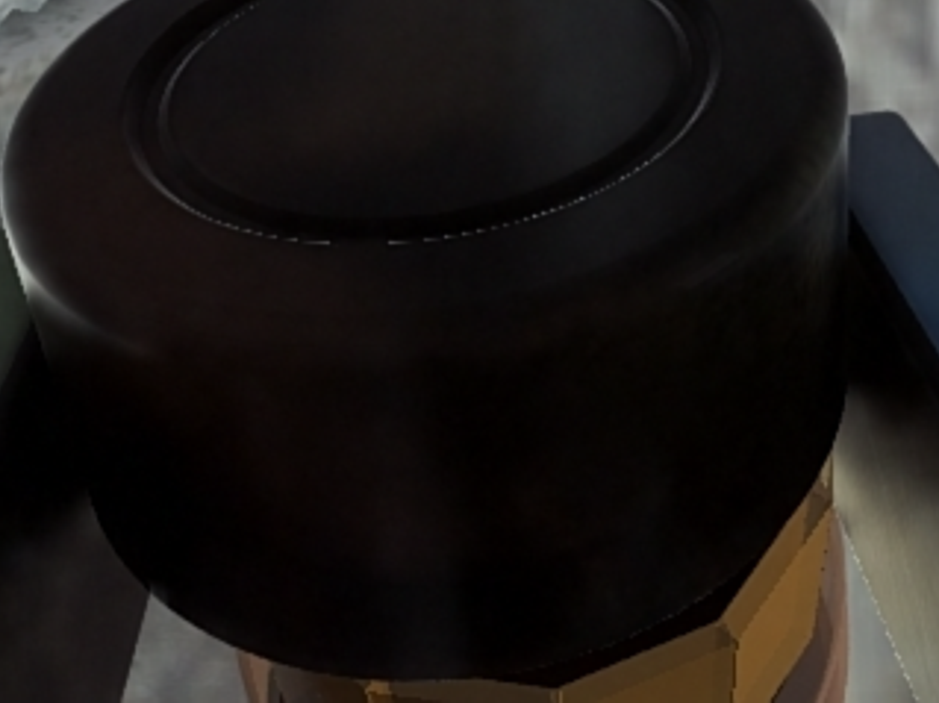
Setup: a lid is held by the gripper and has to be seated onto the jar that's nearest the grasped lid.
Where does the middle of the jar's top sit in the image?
(519, 392)
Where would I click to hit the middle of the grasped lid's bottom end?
(466, 344)
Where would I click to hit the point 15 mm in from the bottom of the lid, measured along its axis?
(437, 130)
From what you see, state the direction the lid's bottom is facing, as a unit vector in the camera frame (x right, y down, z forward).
[0.08, 0.88, 0.46]
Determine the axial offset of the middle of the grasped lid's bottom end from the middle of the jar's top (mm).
5.6 mm
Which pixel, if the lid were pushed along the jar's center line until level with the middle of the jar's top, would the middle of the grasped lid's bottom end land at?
(474, 399)
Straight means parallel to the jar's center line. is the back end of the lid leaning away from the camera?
yes
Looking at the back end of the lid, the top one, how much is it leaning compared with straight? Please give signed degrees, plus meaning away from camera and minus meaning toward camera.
+12°
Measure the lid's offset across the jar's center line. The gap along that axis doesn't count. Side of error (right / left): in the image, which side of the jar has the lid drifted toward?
Left
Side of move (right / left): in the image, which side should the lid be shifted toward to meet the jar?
Right
